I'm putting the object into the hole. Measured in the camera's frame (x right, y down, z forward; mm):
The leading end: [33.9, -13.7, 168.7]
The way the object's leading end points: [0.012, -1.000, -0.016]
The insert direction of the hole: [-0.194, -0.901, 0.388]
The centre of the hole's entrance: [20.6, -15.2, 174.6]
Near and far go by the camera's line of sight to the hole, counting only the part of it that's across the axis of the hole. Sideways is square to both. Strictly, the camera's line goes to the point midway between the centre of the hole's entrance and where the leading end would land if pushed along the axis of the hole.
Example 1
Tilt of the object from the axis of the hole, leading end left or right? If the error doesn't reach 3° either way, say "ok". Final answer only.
right
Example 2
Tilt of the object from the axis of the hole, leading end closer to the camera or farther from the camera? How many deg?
closer, 21°
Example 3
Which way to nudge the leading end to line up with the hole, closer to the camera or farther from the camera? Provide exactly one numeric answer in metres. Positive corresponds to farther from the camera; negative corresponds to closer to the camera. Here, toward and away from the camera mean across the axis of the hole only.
+0.0014
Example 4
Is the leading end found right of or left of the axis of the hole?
right
